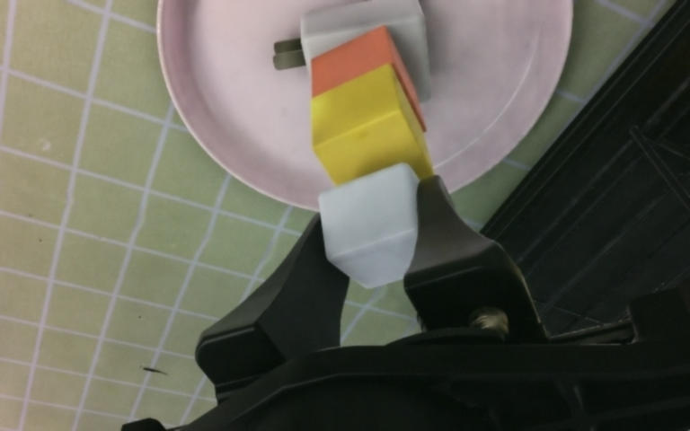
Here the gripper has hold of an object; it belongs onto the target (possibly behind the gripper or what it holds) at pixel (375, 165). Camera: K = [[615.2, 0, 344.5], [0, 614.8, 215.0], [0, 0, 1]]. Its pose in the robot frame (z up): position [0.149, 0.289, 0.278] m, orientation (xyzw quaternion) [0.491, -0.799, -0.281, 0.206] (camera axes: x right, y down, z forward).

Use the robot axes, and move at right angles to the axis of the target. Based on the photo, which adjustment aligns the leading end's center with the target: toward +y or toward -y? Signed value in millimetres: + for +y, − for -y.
-2

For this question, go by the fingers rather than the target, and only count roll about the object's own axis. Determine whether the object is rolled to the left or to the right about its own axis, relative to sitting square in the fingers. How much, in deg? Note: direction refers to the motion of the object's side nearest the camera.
Left, 0.1°

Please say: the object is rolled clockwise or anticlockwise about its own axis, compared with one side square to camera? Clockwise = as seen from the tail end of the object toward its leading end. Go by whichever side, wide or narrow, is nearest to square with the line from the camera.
Anticlockwise

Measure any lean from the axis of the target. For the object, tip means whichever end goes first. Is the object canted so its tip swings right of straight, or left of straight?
Left

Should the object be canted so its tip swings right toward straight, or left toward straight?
Right

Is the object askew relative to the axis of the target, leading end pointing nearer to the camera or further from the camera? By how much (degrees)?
Nearer, 21.7°

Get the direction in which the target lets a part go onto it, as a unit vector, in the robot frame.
[0.00, 0.00, -1.00]

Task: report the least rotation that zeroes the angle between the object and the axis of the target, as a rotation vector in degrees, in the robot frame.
[5, 21, 0]

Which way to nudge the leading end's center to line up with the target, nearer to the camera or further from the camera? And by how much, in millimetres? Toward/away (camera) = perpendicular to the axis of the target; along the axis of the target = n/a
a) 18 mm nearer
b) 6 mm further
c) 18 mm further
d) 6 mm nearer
d

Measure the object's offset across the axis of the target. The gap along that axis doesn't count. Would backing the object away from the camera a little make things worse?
Yes

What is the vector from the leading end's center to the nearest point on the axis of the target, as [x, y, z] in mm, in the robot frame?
[5.6, -2.3, 0.0]
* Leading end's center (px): [378, 195]
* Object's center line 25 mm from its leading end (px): [390, 259]
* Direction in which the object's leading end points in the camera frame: [-0.14, -0.87, 0.47]
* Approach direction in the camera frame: [-0.05, -0.65, 0.76]
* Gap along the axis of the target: 9 mm
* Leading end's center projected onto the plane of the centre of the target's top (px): [376, 179]
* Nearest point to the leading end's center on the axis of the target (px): [378, 181]
